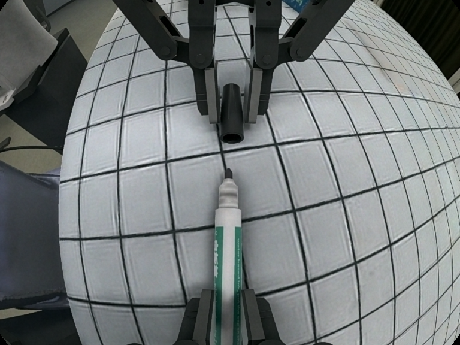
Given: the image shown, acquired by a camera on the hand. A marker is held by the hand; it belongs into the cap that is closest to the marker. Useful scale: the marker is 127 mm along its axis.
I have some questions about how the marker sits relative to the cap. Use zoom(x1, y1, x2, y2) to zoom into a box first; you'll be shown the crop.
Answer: zoom(190, 100, 290, 200)
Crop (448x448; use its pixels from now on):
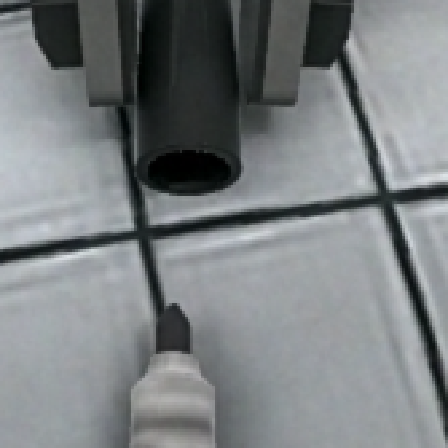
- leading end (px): [173, 304]
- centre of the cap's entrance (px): [188, 171]
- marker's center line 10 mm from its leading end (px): [173, 374]
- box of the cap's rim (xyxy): [146, 150, 230, 191]
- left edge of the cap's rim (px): [146, 172]
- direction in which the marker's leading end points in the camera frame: [0.00, -0.94, 0.33]
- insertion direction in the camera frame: [-0.01, -0.95, 0.33]
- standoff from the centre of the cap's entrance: 19.4 mm
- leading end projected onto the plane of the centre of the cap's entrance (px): [173, 179]
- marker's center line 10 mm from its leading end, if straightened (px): [173, 374]

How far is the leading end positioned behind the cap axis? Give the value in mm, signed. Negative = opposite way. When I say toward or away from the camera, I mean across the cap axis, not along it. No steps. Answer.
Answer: 2.2
